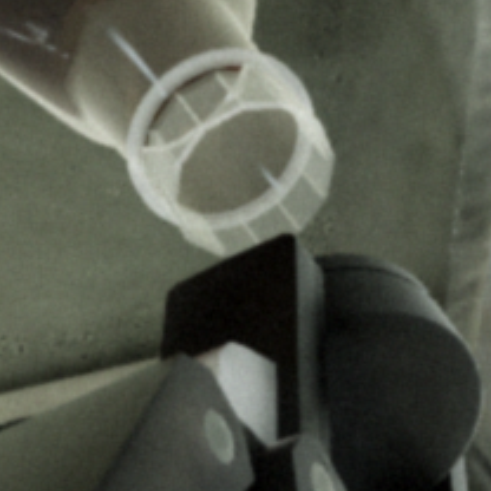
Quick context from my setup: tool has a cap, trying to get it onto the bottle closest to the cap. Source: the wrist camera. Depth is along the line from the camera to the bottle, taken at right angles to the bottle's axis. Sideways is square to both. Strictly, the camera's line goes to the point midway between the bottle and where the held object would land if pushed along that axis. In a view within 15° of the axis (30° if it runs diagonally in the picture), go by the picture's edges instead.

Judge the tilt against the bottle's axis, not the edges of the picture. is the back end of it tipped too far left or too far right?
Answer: left
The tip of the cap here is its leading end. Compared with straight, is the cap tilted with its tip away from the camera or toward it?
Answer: It's tilted with its tip away from the camera.
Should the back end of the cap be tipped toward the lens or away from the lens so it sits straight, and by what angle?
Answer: Away from the lens, 6°
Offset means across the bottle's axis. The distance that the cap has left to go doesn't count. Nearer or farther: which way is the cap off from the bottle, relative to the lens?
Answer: Nearer
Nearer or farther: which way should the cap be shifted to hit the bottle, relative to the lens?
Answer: Farther
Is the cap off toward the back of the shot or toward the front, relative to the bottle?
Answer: Toward the front
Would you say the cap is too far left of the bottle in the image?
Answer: Yes
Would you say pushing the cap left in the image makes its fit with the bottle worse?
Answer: Yes
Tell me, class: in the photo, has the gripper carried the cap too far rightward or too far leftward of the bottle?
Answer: It has carried it too far leftward.
